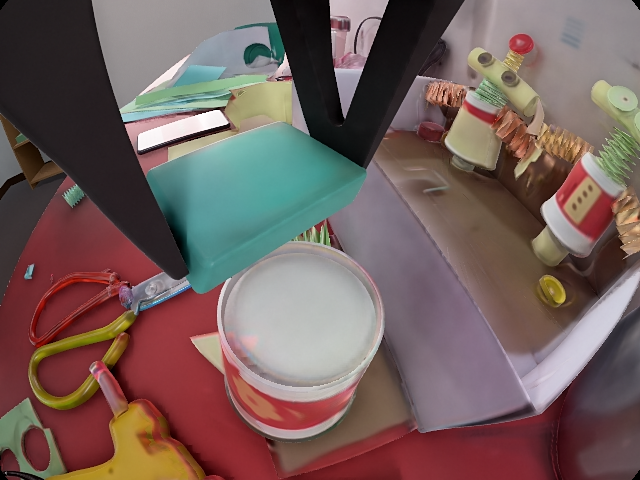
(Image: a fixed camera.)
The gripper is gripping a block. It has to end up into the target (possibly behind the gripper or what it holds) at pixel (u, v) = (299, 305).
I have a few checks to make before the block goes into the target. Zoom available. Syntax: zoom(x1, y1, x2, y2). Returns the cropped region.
zoom(70, 70, 420, 420)
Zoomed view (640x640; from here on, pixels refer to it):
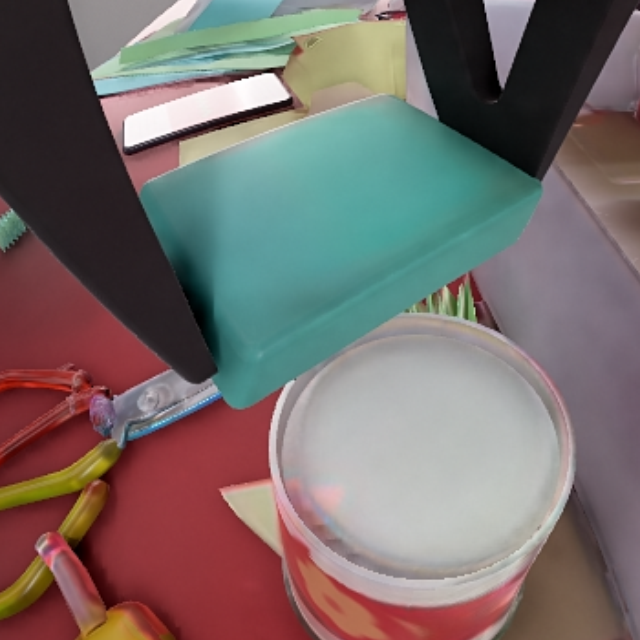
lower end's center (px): (315, 233)

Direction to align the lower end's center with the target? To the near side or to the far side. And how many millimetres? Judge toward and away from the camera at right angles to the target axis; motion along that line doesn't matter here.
16.9 mm to the near side

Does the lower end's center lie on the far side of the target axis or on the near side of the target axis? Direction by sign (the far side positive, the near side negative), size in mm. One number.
16.9
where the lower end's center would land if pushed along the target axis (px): (338, 360)
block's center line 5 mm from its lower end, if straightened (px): (310, 204)

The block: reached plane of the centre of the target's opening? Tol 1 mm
no
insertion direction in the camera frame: [-0.06, 0.68, 0.73]

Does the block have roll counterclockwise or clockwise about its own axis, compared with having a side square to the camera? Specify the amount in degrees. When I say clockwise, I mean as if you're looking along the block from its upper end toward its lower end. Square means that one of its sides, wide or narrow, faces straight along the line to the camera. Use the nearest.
26.1° counterclockwise
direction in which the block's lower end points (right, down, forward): [-0.08, 0.66, 0.74]

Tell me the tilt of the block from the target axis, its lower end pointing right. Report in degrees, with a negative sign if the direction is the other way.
-0.8
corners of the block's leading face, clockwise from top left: (133, 236), (366, 133), (528, 239), (236, 420)
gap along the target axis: 29.9 mm

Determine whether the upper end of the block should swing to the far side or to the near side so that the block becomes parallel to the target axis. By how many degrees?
1.7° to the far side

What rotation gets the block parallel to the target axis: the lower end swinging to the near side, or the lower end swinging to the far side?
near side

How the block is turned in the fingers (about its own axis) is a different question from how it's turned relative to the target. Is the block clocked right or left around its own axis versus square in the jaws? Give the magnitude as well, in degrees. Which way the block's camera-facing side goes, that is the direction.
0.5° right

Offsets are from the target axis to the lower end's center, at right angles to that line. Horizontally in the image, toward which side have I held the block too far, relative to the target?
The left.

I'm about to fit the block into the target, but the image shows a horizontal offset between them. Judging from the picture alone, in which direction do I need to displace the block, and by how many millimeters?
Right, 12.8 mm.
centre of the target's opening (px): (420, 430)
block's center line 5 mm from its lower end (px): (311, 205)
